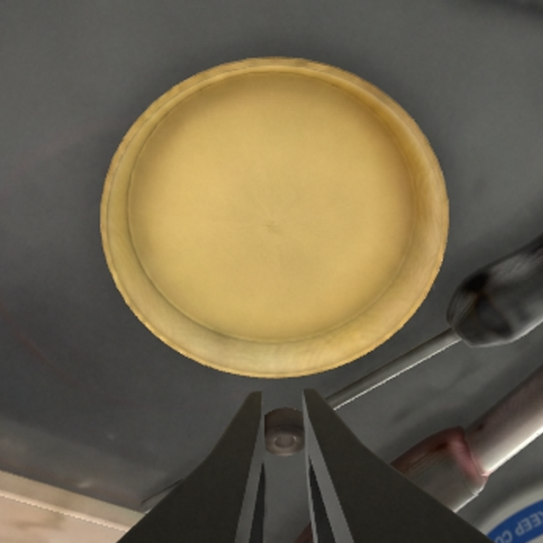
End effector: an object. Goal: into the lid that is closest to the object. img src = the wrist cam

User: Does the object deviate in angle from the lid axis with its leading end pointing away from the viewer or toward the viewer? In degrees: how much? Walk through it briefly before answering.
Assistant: Leading end at (284, 421)
10 mm back along its center line: (285, 457)
If it were straight, that would be at (285, 454)
The difference has a component of 4.3 px away from the viewer
At about 3.08 px/mm, that's 4.3 / 3.08 = 1.4 mm
Its rear end leans asin(1.4 / 10) = 8° that way, so its leading end points toward the viewer
So: 8° toward

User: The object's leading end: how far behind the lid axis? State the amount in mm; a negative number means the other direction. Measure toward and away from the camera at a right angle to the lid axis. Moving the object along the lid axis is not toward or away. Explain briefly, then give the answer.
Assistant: Leading end at (284, 421), lid at (277, 245)
Gap along the axis ≈ 31.3 mm
Pushed straight in, it lands at (280, 344)
Its miss has a component of 98.0 px away from the viewer
Scale that way ≈ 3.02 px/mm
Offset = 98.0 / 3.02 = 32.5 mm
So: +32.5
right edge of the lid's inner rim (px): (442, 237)
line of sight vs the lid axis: 25°
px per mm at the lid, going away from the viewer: 3.4
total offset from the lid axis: 32.5 mm
